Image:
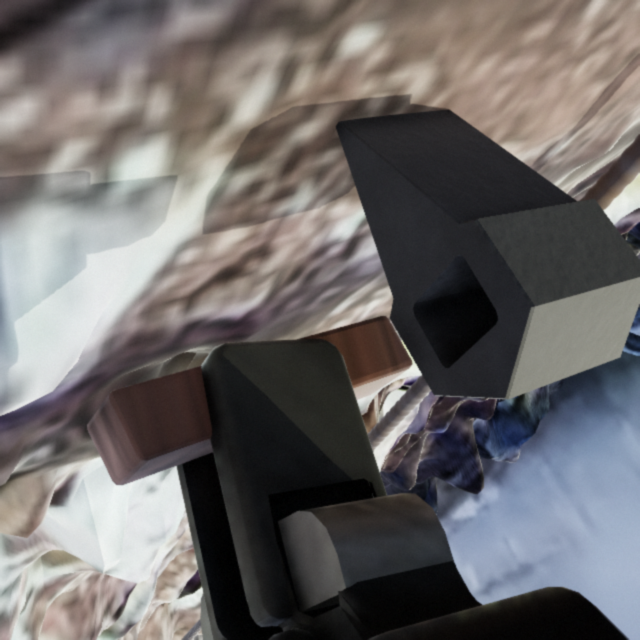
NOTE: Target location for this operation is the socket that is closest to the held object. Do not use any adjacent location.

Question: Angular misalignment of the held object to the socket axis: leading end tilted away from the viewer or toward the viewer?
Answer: away
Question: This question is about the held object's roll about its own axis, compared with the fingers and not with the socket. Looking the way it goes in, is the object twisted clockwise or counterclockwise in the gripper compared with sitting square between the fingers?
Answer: It's twisted clockwise in the gripper.
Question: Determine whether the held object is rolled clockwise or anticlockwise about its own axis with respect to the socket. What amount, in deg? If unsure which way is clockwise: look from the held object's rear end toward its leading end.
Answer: clockwise, 7 deg
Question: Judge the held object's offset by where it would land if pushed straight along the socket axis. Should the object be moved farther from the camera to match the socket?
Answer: No
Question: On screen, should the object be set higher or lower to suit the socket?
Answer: higher
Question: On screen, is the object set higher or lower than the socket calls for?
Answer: lower
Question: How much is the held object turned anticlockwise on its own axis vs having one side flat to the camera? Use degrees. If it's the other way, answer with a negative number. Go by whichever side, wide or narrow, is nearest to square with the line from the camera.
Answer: +12
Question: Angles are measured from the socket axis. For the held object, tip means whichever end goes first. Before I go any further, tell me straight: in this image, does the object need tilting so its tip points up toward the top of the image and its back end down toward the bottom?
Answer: No
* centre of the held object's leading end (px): x=381, y=355
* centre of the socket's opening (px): x=452, y=313
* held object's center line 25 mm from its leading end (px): x=270, y=393
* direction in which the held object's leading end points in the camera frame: [0.75, -0.21, 0.62]
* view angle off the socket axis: 46 deg
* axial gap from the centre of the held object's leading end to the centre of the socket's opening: 16 mm
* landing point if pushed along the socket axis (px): x=447, y=336
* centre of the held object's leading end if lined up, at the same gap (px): x=386, y=331
